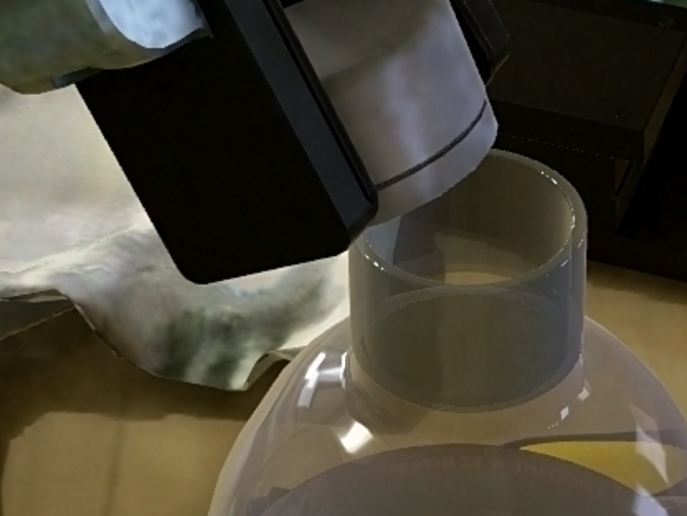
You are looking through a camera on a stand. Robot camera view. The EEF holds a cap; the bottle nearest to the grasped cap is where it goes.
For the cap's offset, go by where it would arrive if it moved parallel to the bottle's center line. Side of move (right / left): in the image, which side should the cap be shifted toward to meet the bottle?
Right
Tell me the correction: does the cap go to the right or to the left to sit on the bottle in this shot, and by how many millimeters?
To the right, 9.6 millimeters
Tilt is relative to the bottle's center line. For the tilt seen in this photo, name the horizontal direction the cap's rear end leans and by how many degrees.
Left, 19°
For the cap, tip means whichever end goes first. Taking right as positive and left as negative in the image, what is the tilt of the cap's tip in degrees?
19°
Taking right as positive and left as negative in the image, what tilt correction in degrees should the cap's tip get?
-19°
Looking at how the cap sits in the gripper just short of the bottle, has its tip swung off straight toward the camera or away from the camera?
Its tip has swung 11° toward the camera.
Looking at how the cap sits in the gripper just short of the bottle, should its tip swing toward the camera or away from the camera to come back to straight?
Its tip should swing 11° away from the camera.
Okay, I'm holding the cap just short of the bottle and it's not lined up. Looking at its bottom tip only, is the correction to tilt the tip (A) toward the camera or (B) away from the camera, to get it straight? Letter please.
B
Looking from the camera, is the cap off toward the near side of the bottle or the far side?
Near side
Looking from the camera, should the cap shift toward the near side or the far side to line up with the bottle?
Far side
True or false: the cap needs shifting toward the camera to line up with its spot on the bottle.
False
